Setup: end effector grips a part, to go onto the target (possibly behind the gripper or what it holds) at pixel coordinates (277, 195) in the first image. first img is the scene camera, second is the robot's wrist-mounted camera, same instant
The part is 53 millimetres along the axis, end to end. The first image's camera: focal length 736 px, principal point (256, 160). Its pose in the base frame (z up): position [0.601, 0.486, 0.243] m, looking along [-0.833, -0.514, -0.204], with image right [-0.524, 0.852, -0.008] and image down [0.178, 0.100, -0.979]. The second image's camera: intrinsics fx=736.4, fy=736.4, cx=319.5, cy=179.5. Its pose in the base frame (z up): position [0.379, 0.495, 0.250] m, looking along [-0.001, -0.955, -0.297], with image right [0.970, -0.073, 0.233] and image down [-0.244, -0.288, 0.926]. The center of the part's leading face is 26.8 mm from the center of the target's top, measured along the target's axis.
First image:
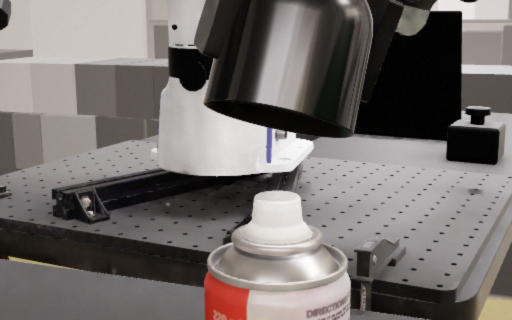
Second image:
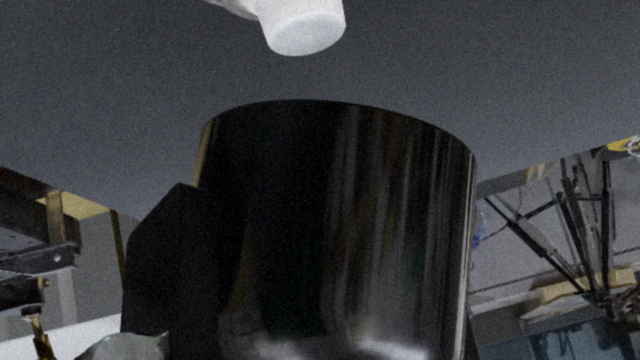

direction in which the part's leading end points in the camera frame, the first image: [-0.21, 0.97, -0.08]
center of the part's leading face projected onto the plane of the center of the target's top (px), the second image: (306, 37)
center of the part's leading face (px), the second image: (337, 158)
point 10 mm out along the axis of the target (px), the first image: (276, 167)
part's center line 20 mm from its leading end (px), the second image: (325, 259)
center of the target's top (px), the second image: (307, 37)
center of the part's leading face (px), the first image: (277, 120)
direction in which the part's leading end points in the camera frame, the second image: [0.12, -0.94, 0.32]
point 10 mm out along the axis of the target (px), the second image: (319, 81)
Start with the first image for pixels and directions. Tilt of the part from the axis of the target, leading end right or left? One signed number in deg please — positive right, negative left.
-12
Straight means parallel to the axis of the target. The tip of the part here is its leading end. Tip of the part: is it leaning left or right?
Left.
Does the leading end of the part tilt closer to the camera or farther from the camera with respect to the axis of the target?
closer
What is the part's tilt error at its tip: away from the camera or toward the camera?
The tip is off by 17° toward the camera.
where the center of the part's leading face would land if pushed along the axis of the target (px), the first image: (278, 195)
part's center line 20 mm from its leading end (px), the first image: (289, 64)
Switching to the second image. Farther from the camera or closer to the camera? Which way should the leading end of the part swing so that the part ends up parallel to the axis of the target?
closer
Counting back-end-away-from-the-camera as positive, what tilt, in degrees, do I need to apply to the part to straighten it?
3 degrees
